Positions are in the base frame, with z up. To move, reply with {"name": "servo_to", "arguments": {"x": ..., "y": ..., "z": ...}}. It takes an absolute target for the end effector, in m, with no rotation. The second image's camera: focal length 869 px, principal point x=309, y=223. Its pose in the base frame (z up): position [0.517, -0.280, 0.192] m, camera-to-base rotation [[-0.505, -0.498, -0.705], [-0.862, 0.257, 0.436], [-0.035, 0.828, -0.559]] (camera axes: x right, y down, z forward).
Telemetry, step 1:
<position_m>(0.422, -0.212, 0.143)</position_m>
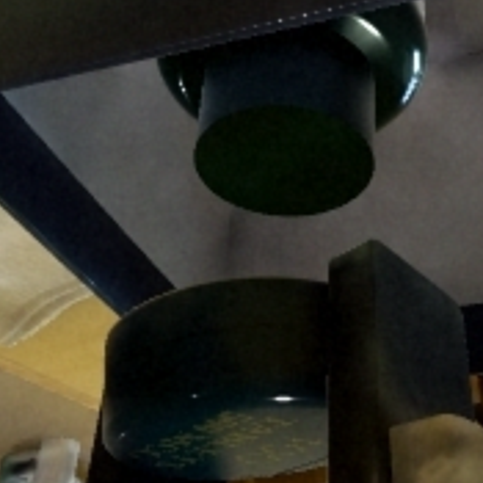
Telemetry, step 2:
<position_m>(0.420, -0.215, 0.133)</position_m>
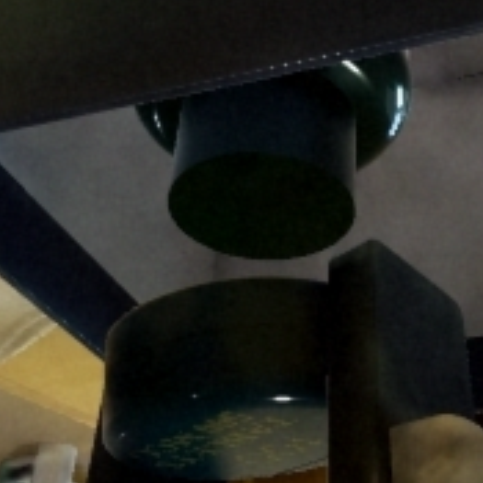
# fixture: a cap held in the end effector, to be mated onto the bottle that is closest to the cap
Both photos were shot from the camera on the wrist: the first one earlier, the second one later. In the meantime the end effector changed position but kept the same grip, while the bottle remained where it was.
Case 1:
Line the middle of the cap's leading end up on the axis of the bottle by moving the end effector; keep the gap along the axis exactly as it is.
{"name": "servo_to", "arguments": {"x": 0.415, "y": -0.212, "z": 0.133}}
